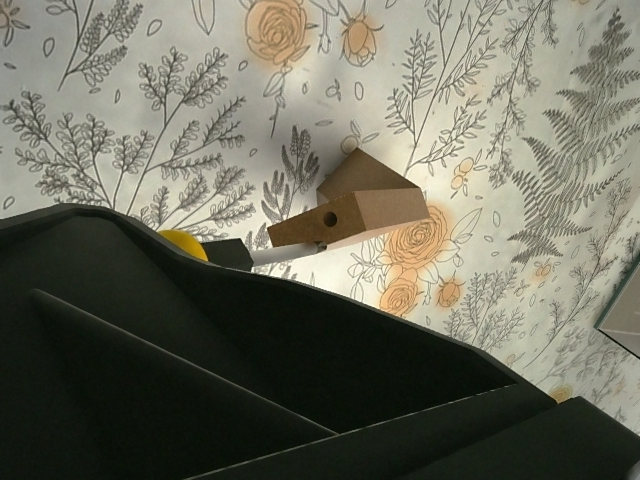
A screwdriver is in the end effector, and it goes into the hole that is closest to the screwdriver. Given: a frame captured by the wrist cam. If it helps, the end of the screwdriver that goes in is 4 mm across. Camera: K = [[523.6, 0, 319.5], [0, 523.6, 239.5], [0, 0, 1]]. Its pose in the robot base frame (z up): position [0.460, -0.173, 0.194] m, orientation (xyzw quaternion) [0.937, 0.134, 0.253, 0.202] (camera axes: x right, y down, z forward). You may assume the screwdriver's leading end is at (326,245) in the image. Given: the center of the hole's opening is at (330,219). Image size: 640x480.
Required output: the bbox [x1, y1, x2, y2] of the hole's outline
[323, 211, 337, 227]
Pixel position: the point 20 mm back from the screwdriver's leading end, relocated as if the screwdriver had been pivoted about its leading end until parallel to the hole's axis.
(291,253)
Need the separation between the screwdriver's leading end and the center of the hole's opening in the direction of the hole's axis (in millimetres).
3.2
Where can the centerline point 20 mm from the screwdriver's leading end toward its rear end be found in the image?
(291,252)
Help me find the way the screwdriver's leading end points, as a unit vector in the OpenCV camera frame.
[0.49, -0.08, 0.87]
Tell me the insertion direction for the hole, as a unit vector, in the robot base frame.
[0.86, 0.00, -0.52]
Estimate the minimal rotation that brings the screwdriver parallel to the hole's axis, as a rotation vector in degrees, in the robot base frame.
[1, 0, 1]
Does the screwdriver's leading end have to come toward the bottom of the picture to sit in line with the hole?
no
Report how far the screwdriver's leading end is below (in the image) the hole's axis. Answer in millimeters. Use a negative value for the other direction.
7.9
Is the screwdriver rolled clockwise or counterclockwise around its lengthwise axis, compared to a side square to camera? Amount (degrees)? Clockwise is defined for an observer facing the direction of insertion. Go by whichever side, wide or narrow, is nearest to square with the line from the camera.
8 deg counterclockwise
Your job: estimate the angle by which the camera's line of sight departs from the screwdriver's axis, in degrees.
29
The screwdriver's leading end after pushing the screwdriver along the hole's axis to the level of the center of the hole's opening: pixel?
(331,244)
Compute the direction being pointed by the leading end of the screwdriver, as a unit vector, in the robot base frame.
[0.86, -0.03, -0.51]
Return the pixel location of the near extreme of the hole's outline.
(336,218)
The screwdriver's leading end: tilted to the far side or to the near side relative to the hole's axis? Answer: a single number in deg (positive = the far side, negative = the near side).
1
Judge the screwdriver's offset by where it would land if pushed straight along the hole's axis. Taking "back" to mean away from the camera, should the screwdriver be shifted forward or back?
forward
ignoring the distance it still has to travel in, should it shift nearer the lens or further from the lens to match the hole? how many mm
nearer the lens, 1.4 mm
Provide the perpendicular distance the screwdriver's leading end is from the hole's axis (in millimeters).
8.1
